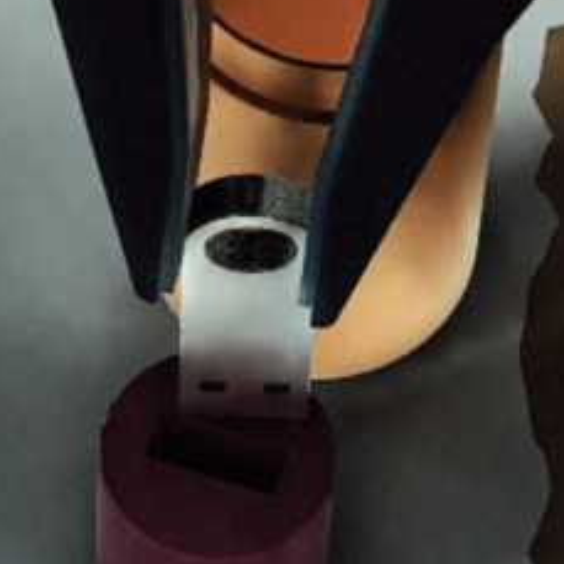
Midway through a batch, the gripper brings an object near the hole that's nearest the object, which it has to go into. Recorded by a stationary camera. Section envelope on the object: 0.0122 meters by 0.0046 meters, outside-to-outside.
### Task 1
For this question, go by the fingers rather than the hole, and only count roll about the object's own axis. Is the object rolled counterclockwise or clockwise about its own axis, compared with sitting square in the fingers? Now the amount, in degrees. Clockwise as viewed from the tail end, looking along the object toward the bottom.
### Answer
counterclockwise, 9 degrees
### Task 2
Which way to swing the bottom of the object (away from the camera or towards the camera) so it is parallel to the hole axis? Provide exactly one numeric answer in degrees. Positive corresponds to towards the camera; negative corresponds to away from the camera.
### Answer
-1
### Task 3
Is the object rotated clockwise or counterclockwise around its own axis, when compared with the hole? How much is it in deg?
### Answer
counterclockwise, 18 degrees
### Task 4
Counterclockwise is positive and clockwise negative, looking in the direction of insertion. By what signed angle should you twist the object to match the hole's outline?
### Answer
-18°
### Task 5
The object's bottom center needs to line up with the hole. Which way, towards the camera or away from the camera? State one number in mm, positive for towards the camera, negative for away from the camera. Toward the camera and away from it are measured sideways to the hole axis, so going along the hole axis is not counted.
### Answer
5.2
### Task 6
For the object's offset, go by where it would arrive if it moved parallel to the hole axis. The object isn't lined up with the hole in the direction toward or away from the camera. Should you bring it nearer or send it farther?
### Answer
Nearer
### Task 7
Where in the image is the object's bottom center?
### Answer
(243, 396)
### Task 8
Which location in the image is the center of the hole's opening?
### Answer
(217, 452)
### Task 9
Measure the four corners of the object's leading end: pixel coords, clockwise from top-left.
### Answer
(179, 374), (307, 377), (307, 419), (178, 416)
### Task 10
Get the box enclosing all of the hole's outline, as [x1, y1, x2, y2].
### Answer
[143, 408, 290, 496]
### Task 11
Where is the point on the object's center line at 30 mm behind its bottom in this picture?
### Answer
(250, 243)
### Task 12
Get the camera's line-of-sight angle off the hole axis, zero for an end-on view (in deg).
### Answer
26 degrees
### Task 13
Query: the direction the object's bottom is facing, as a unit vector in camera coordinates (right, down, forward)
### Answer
[-0.01, 0.46, 0.89]
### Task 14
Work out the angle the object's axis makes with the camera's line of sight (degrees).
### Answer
28 degrees
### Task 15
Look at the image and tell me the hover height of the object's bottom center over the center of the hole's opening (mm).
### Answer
1.7 mm
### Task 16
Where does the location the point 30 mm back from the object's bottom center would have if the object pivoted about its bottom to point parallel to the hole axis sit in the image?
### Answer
(253, 249)
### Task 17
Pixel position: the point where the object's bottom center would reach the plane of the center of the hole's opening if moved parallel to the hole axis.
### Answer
(242, 404)
